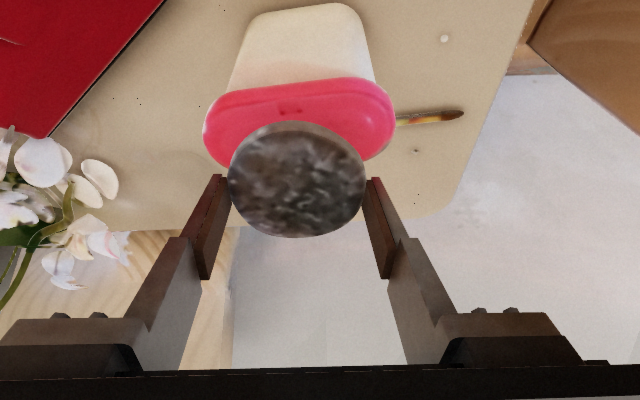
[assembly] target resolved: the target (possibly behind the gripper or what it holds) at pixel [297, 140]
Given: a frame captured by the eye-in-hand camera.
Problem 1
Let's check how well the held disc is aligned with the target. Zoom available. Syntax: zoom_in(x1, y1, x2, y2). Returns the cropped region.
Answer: zoom_in(170, 0, 490, 320)
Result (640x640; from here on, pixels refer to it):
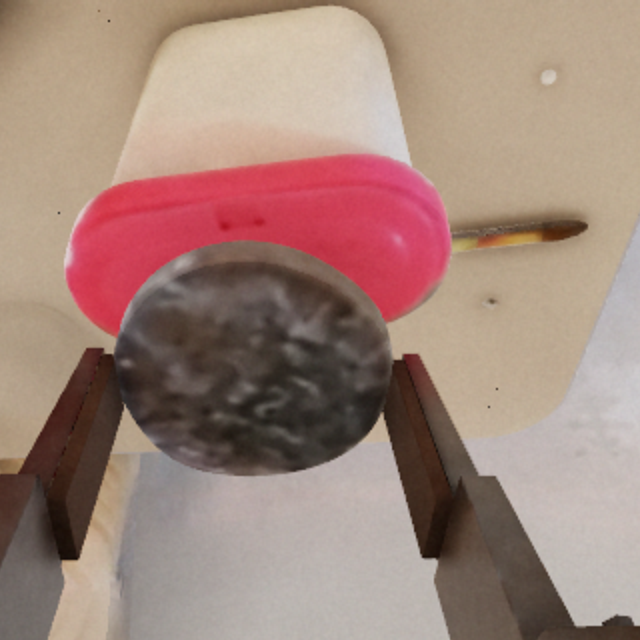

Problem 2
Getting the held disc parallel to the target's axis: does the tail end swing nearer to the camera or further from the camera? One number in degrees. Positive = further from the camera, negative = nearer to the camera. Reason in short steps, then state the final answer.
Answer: If it were straight, the held disc would be seen about 48° from end-on
It's seen about 42° from end-on
Its tail end leans 48 - 42 = 6° nearer to the camera, so its leading end points further from the camera
Final answer: 6

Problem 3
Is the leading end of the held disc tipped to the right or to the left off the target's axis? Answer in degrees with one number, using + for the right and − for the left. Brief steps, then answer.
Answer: Leading end at (252, 364)
10 mm back along its center line: (251, 394)
If it were straight, that would be at (251, 397)
The difference has a component of 0.5 px to the right
At about 4.49 px/mm, that's 0.5 / 4.49 = 0.1 mm
Its tail end leans asin(0.1 / 10) = 1° that way, so its leading end points to the left
Final answer: -1
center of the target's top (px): (254, 280)
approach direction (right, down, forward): [-0.01, -0.78, 0.63]
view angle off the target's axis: 41°
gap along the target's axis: 29.9 mm
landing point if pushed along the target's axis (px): (256, 279)
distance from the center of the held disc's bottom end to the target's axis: 0.6 mm
